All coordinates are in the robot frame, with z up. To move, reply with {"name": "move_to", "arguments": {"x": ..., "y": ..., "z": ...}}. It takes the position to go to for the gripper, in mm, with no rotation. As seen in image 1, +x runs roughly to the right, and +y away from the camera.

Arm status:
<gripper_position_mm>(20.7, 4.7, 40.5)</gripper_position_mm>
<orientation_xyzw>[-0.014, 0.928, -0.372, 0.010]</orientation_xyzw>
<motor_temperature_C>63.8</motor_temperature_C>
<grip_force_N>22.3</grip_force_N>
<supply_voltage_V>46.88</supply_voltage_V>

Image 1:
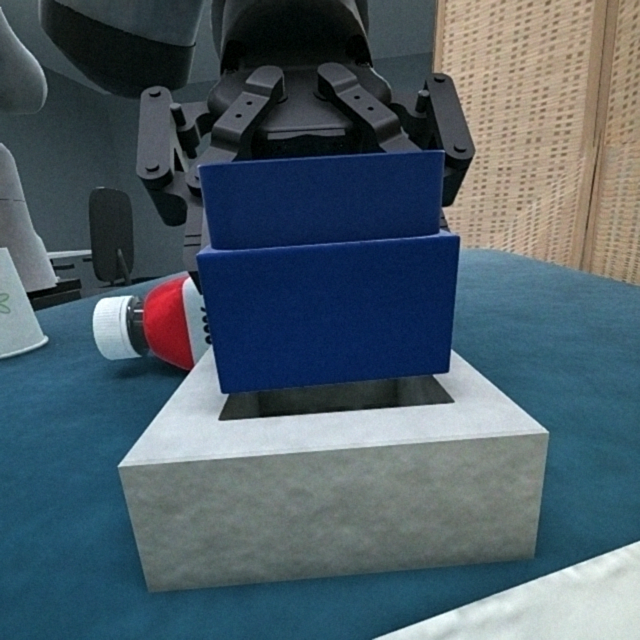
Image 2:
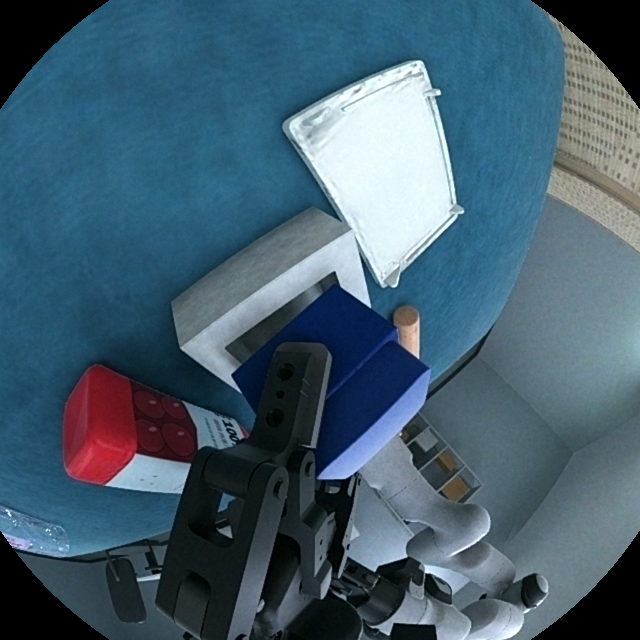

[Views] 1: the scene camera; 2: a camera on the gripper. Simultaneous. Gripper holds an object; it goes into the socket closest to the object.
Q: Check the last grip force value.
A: 22.3 N
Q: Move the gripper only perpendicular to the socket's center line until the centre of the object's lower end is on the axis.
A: {"name": "move_to", "arguments": {"x": 21.1, "y": 1.9, "z": 40.5}}
